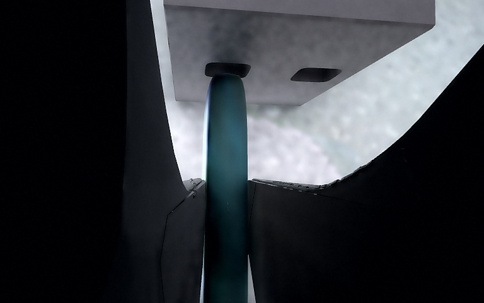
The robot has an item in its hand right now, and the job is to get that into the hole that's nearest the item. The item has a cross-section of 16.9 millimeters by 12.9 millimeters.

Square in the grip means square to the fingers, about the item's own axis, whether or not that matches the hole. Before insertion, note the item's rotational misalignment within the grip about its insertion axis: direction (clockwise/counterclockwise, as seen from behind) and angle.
Clockwise, 6°

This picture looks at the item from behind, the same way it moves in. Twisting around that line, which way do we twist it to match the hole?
Counterclockwise.

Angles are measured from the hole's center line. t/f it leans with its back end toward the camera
true

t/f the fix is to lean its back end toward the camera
false

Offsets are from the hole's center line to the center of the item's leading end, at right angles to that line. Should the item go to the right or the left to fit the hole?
It should go to the right.

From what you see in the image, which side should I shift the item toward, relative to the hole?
The right

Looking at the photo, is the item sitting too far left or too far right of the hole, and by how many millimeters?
Too far left, 0.6 mm

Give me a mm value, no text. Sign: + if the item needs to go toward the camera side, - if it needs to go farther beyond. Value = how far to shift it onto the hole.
5.9

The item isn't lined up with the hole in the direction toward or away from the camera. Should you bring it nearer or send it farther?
Nearer
